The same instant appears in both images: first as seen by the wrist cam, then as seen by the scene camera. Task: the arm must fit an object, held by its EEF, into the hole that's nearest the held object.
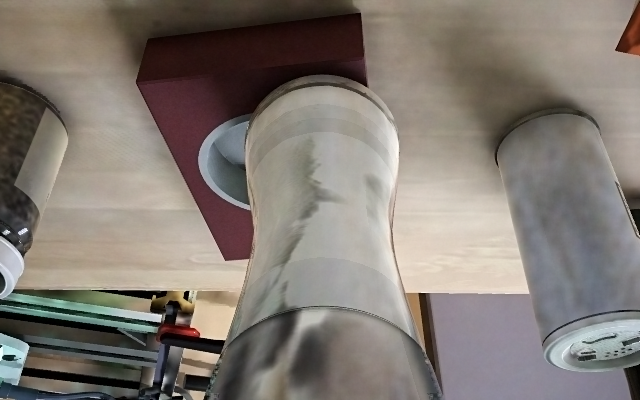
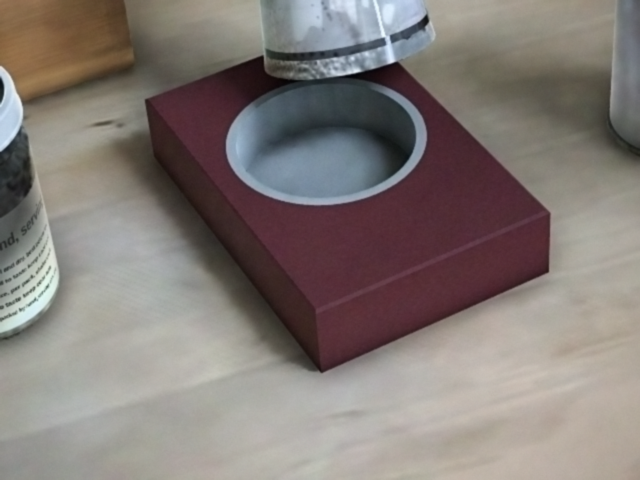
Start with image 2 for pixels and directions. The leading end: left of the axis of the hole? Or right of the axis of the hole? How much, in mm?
right, 10.9 mm
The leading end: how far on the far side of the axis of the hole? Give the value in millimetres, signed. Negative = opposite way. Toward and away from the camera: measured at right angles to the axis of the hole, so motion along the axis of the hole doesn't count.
32.1
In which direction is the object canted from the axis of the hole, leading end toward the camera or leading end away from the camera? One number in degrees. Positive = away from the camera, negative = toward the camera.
-22
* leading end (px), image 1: [322, 149]
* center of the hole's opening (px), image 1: [277, 168]
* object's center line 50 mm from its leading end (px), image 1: [322, 210]
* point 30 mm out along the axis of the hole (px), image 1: [274, 221]
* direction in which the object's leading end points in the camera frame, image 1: [0.00, -0.48, 0.87]
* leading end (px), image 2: [350, 52]
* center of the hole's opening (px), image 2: [326, 138]
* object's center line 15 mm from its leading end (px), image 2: [342, 12]
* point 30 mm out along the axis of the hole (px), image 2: [320, 71]
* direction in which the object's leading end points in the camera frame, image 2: [0.20, 0.92, 0.34]
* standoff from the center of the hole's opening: 13.3 mm
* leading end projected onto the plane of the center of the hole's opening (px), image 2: [352, 81]
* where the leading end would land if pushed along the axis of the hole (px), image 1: [322, 126]
